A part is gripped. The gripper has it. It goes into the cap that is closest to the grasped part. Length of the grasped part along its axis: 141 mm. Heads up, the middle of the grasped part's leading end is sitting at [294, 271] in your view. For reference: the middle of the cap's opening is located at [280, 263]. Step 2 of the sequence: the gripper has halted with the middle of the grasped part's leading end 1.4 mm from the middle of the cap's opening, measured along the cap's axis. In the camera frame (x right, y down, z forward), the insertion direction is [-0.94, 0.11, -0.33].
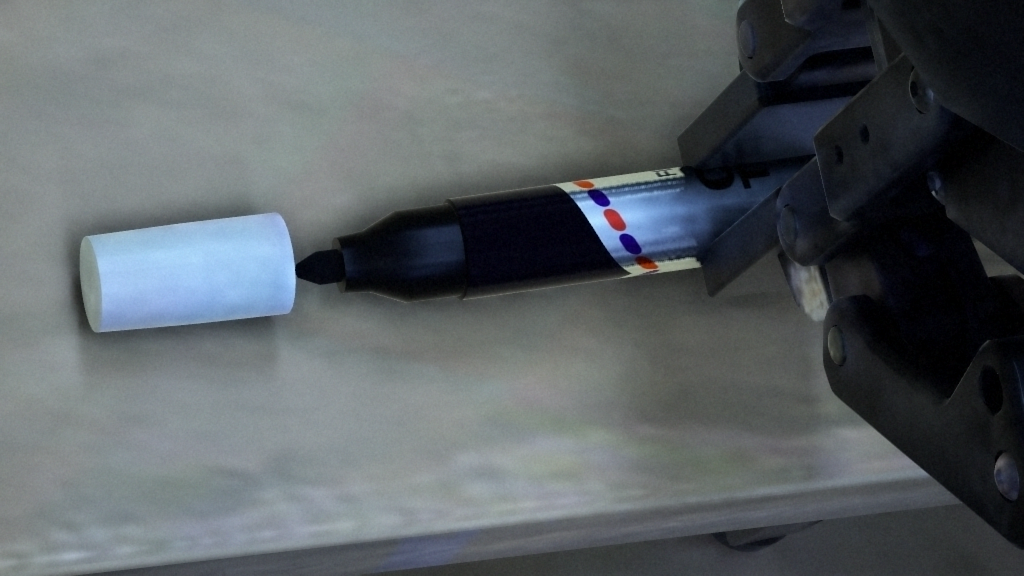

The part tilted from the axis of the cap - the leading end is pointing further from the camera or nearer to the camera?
Further

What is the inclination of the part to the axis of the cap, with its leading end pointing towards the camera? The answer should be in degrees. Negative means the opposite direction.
-4

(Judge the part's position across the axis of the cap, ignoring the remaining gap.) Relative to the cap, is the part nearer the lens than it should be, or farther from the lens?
Nearer

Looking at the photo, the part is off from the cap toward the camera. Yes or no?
Yes

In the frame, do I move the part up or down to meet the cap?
up

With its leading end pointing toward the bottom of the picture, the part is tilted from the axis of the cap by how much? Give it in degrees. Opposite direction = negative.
+1

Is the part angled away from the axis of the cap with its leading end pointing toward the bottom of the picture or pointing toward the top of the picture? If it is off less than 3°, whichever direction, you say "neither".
neither
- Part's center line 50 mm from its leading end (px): [629, 225]
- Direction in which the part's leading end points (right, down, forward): [-0.95, 0.13, -0.27]
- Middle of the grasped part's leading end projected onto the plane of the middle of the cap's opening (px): [285, 272]
